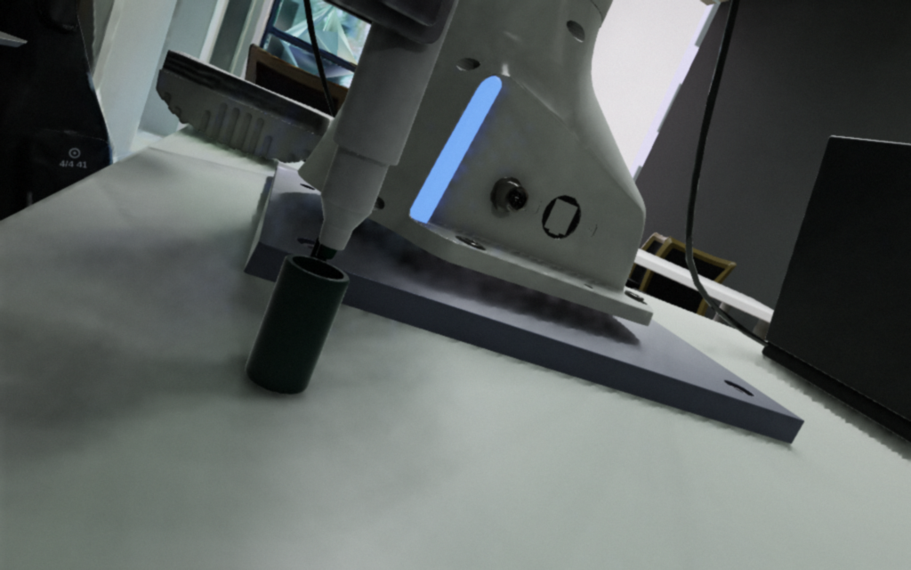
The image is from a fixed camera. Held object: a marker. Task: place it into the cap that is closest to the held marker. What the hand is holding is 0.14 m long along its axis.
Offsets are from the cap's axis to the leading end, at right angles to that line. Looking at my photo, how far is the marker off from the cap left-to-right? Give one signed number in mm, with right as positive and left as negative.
+1.1 mm

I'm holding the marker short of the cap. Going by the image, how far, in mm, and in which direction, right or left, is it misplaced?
1.1 mm, right

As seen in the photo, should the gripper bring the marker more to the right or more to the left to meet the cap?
It should bring it more to the left.

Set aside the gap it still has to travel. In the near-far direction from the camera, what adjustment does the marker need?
Move it nearer the camera.

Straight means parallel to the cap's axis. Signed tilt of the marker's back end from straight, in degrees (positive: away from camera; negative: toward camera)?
-4.6°

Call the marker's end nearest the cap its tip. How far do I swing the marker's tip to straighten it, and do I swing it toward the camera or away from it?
4.6°, toward the camera

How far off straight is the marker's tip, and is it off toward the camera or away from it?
4.6°, away from the camera
